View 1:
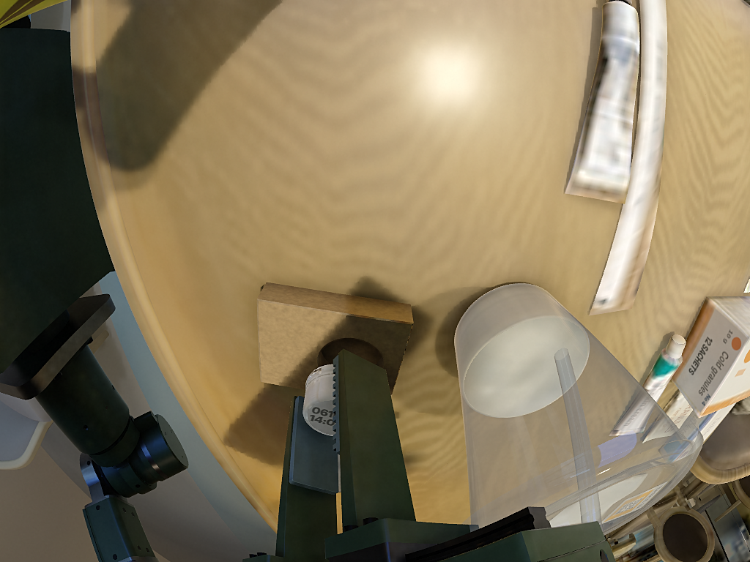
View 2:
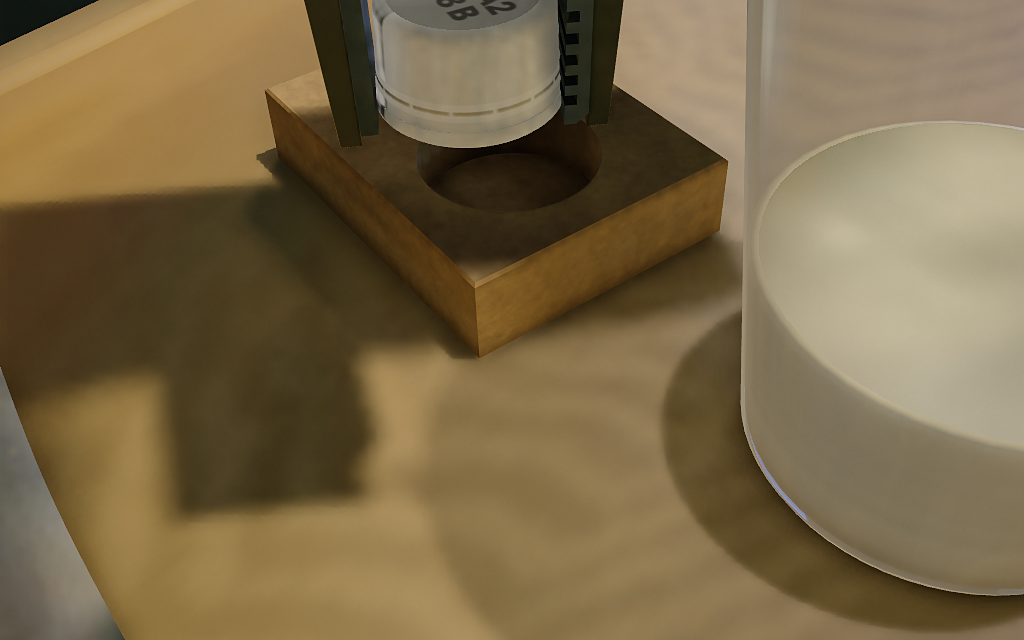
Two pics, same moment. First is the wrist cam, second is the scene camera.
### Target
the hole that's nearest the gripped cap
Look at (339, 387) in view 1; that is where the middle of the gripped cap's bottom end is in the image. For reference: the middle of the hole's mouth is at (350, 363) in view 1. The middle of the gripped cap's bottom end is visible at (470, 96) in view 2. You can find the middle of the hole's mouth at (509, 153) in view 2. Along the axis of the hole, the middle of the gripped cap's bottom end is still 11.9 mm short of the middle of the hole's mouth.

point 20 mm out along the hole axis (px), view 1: (347, 393)
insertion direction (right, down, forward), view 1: [0.01, -0.48, 0.88]
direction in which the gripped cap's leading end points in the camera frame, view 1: [0.01, -0.47, 0.88]
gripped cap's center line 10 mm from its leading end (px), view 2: (467, 44)
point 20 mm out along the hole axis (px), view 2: (505, 53)
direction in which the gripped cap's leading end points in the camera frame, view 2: [0.02, 0.72, 0.69]
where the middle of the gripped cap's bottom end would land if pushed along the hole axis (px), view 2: (473, 154)
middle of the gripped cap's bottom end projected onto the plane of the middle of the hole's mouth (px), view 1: (341, 370)
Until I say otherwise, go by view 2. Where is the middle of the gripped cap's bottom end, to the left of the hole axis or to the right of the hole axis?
left
